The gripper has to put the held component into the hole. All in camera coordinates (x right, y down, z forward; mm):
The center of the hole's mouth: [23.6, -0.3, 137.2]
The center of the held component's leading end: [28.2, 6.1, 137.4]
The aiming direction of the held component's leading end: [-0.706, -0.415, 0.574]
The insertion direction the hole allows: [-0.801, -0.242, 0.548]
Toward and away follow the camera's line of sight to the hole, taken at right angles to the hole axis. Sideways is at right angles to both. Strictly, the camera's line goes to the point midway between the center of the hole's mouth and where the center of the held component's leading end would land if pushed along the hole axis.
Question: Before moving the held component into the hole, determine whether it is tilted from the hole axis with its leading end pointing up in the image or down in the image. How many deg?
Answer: up, 11°
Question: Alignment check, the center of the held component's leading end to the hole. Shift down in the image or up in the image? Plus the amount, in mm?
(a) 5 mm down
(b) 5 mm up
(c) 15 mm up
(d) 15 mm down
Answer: b
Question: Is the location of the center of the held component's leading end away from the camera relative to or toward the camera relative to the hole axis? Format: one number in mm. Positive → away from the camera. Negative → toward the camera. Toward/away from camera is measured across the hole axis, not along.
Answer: 3
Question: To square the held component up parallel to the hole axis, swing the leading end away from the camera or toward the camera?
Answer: toward
